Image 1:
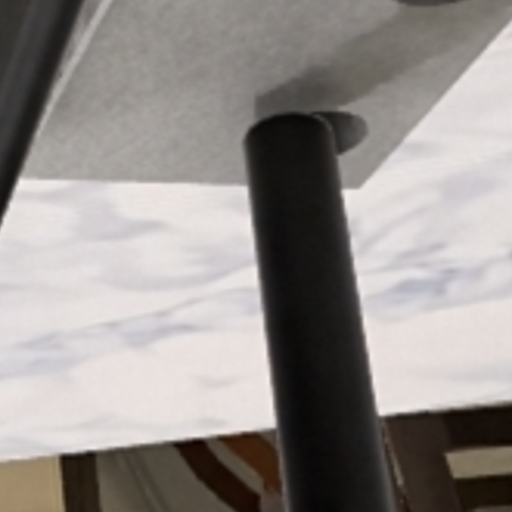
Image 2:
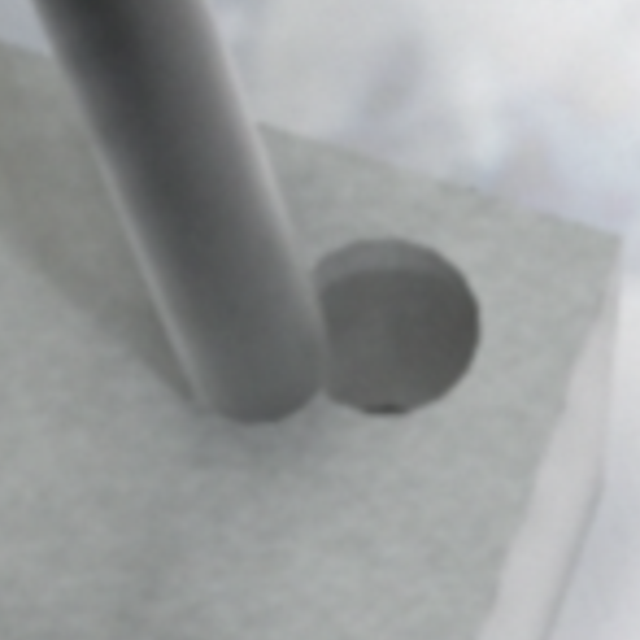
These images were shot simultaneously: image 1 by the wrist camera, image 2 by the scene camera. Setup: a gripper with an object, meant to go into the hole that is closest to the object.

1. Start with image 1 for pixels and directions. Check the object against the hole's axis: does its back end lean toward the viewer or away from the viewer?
Toward

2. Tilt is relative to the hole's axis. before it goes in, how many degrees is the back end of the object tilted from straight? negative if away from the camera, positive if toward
+7.4°

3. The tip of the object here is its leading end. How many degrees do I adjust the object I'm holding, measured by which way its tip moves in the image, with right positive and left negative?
-2.2°

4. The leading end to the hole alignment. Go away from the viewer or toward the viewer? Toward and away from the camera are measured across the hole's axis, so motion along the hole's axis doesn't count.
Away

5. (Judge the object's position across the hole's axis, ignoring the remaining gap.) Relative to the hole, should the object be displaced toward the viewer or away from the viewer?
Away from the viewer
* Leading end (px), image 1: [287, 135]
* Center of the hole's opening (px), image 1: [312, 137]
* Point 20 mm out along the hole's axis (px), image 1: [338, 273]
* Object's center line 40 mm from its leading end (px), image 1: [326, 421]
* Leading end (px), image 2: [258, 357]
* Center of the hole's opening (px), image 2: [384, 325]
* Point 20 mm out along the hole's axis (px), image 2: [386, 227]
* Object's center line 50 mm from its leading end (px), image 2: [173, 136]
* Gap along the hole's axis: 4.2 mm
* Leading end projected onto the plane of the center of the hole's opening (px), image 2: [258, 377]
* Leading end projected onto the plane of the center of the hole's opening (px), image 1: [281, 107]

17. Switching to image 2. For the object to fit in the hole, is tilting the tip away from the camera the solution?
No

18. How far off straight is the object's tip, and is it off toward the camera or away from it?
3.2°, away from the camera
